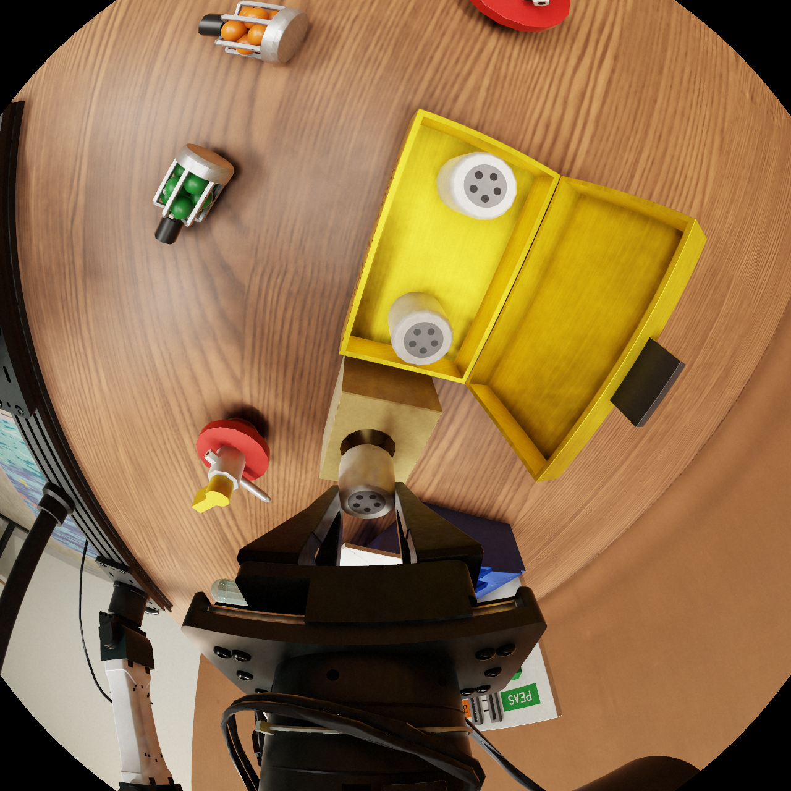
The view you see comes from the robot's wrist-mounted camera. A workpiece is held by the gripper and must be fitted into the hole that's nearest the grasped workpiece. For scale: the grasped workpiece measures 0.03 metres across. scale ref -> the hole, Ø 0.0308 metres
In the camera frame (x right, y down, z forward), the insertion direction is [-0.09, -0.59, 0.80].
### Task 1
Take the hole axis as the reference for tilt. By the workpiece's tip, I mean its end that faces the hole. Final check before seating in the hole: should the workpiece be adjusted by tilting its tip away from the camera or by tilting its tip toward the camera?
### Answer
It should be adjusted by tilting its tip 4° toward the camera.
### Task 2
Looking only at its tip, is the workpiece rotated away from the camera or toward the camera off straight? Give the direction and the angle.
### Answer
Away from the camera, 4°
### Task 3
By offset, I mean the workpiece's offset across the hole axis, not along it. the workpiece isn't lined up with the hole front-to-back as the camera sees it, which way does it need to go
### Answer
forward, toward the camera
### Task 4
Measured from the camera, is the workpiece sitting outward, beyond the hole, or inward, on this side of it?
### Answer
Outward
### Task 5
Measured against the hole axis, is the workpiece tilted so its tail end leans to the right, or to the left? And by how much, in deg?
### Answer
left, 2 deg
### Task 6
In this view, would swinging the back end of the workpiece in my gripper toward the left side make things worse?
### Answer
Yes
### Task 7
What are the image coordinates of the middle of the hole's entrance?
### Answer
(367, 449)
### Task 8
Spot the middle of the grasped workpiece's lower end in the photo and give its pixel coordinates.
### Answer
(367, 462)
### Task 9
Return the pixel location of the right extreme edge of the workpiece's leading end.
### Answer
(392, 462)
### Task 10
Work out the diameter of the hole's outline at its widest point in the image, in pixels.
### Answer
56 px
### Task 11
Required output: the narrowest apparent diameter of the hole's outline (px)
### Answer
39 px
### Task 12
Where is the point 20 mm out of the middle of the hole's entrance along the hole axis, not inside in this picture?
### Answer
(368, 477)
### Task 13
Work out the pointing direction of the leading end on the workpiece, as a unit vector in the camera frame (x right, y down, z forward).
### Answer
[-0.06, -0.52, 0.85]
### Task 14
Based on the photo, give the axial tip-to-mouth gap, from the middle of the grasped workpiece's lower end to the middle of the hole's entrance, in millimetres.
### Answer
3 mm
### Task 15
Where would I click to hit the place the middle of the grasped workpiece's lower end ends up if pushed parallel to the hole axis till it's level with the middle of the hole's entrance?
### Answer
(366, 458)
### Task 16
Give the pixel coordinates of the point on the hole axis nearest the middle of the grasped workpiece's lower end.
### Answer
(368, 453)
